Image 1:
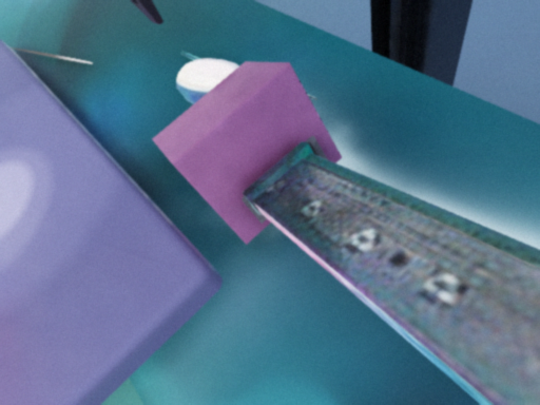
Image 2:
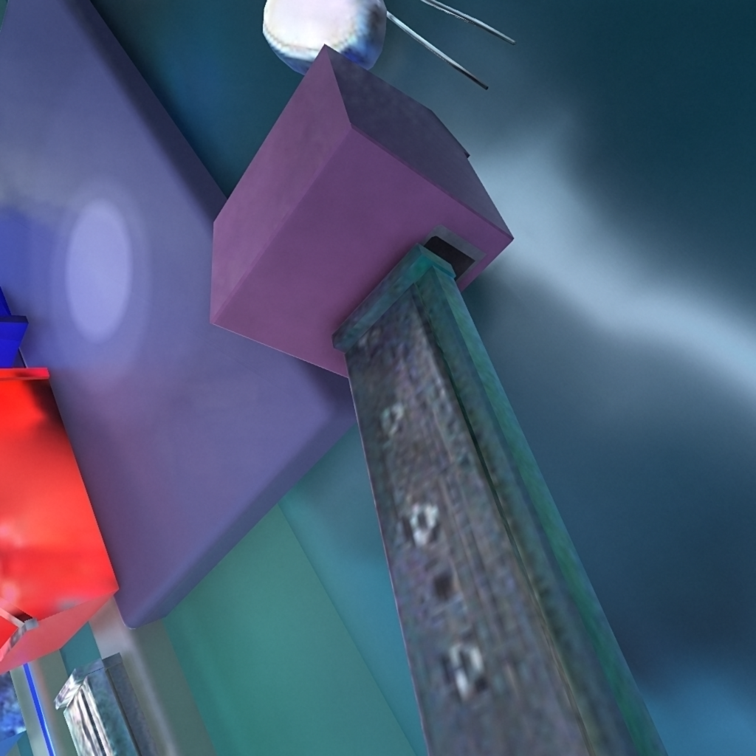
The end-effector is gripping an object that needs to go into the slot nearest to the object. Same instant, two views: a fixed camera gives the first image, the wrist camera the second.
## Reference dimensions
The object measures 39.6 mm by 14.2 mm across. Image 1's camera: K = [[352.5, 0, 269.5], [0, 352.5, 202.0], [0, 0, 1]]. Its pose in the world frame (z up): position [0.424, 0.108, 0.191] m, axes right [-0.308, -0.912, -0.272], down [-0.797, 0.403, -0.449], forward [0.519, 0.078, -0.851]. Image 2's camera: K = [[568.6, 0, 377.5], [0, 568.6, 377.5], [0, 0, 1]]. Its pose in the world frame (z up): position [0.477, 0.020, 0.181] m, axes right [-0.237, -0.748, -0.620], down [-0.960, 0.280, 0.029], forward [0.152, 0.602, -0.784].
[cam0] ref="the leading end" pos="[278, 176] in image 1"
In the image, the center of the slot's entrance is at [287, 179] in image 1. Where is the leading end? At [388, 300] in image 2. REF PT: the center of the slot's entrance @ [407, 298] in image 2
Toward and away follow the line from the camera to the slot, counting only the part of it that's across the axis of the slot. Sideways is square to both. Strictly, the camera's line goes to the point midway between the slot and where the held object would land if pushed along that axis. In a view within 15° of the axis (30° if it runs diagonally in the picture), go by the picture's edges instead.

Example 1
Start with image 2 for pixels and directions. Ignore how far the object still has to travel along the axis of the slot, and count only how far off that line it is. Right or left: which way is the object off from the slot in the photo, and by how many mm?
Left, 5.8 mm
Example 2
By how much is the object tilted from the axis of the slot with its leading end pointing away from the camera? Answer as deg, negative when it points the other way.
-1
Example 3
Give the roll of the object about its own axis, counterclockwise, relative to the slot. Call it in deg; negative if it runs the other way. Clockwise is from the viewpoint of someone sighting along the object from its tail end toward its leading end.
-2
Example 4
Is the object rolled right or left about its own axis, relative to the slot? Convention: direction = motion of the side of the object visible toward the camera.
Right
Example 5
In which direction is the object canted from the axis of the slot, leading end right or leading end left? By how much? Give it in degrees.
Left, 1°
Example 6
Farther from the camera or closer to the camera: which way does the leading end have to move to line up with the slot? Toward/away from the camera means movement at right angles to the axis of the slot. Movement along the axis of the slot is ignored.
Farther
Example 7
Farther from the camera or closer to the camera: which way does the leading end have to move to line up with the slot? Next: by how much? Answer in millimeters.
Farther, 3.0 mm
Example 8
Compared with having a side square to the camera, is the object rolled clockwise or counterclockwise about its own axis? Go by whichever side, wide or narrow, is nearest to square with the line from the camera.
Counterclockwise
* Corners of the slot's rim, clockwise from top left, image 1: [247, 196], [309, 140], [323, 164], [265, 217]
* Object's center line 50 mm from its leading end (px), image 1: [340, 213]
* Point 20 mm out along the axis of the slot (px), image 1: [307, 192]
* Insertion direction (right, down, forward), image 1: [-0.44, -0.34, 0.83]
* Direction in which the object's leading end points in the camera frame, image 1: [-0.45, -0.35, 0.82]
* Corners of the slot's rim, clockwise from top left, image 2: [434, 234], [475, 260], [385, 352], [344, 333]
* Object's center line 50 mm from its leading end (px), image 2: [429, 434]
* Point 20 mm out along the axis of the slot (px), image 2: [422, 344]
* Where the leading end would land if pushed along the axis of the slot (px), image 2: [387, 297]
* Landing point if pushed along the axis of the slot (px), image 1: [277, 175]
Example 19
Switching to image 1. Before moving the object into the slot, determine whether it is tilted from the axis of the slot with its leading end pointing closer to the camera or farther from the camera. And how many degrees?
Closer, 1°
